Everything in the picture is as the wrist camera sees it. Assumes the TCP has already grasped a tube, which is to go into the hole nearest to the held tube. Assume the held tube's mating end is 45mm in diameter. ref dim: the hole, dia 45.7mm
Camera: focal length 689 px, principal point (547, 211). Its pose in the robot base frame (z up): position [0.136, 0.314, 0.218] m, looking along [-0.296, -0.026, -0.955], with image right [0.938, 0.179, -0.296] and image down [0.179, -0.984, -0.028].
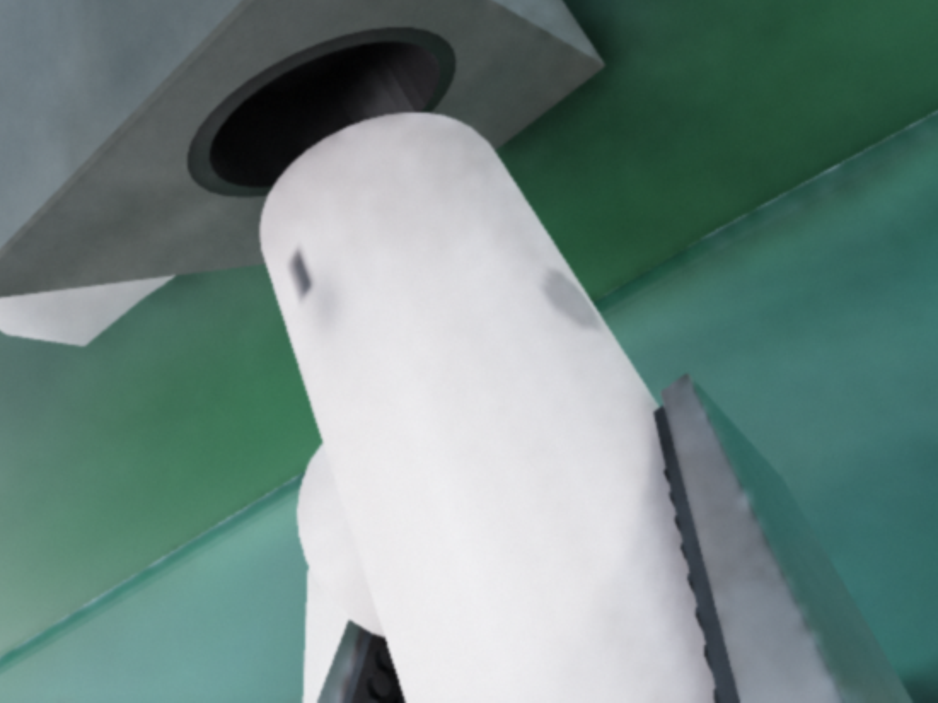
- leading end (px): (383, 200)
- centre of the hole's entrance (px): (333, 120)
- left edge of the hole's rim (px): (218, 176)
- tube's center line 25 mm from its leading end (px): (432, 304)
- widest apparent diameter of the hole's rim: 249 px
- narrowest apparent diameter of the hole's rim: 109 px
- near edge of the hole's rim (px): (301, 64)
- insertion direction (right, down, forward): [-0.51, -0.84, 0.18]
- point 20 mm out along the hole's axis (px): (382, 208)
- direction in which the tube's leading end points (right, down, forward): [-0.46, -0.70, 0.55]
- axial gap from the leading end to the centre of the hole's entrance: 18.6 mm
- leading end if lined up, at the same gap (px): (378, 202)
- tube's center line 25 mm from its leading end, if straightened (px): (448, 316)
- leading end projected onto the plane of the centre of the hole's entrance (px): (337, 119)

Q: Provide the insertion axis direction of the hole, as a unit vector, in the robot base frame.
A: [-0.69, 0.73, 0.00]

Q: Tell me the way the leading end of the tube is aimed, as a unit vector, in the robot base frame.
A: [-0.72, 0.59, -0.37]

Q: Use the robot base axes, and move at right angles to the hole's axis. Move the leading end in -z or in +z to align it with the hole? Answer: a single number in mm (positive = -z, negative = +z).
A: -0.8

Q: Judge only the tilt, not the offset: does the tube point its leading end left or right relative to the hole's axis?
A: right

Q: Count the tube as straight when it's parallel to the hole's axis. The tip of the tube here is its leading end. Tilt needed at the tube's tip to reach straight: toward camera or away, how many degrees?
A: Toward, 23°

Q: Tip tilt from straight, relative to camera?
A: 23° away from the camera.
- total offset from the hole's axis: 0.9 mm
